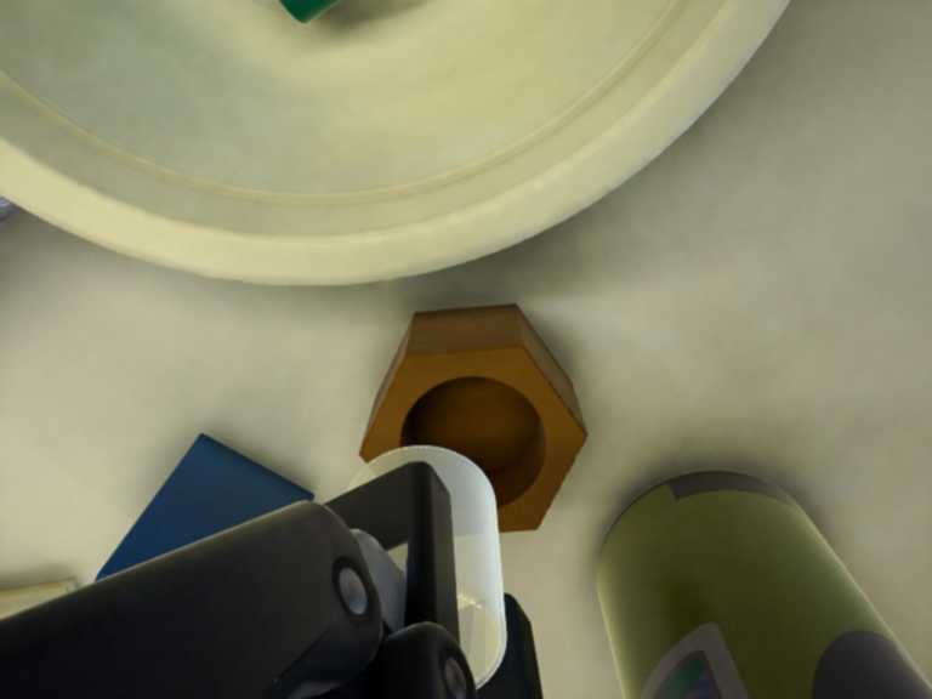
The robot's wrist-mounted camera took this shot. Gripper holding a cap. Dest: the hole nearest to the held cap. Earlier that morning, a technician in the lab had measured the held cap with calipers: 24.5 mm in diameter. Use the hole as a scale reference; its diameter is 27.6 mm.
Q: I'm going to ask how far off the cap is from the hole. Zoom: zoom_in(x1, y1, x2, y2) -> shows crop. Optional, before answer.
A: zoom_in(250, 319, 630, 699)
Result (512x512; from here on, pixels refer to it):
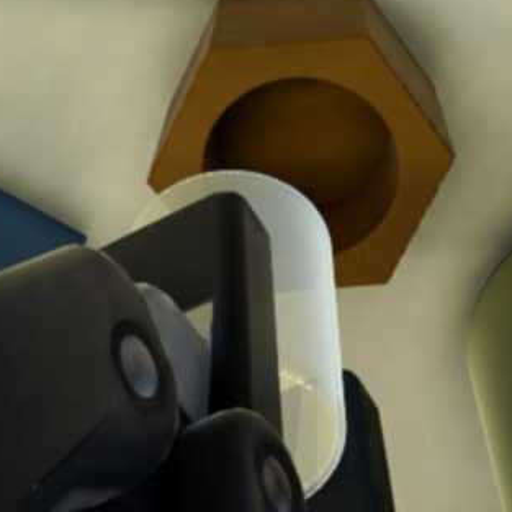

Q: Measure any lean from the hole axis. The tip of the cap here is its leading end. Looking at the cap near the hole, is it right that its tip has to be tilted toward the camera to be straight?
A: No

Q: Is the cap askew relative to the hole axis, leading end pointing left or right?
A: left

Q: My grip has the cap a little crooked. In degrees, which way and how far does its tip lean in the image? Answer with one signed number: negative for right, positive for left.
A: 5°

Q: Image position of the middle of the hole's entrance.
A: (300, 171)

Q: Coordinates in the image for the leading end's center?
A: (229, 258)

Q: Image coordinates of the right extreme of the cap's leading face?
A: (331, 259)

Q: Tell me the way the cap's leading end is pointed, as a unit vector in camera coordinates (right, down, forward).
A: [-0.07, -0.42, 0.91]

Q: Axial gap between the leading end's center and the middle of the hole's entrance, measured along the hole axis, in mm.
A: 27 mm

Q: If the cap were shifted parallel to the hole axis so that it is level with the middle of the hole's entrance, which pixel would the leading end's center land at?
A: (240, 170)
